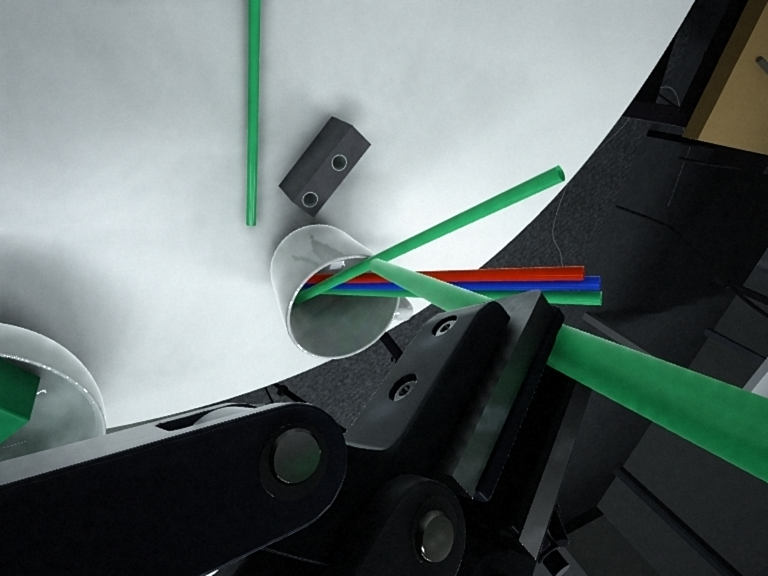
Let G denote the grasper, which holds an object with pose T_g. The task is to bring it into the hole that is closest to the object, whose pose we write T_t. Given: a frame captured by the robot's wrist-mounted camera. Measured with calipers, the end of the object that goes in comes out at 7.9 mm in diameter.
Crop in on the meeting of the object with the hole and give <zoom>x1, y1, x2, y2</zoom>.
<zoom>280, 170, 420, 310</zoom>
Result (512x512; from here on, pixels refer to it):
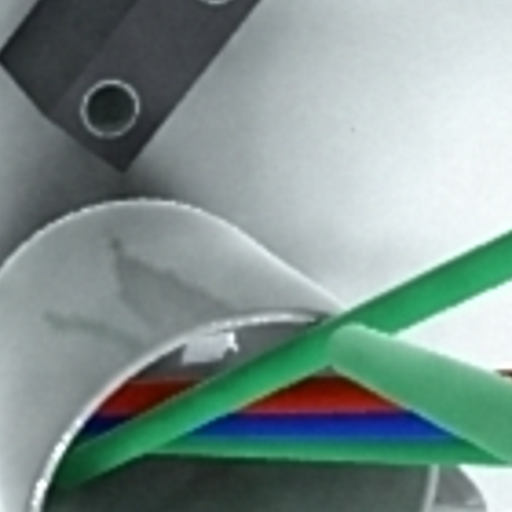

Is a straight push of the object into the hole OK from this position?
No. Swing the object's tail end 11 degrees right and 23 degrees down in the image, pivoting on its leading end. Shift the object 1.8 mm left and 1.3 mm up in the image. Then guide it straight in.
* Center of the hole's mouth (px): [110, 109]
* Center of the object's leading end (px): [351, 349]
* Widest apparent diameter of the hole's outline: 52 px
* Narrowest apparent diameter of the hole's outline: 48 px
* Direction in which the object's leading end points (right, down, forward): [-0.24, -0.15, 0.96]
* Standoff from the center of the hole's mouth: 112.9 mm
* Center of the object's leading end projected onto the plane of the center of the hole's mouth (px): [119, 113]
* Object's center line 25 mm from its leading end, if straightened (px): [429, 428]
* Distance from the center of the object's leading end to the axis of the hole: 2.2 mm
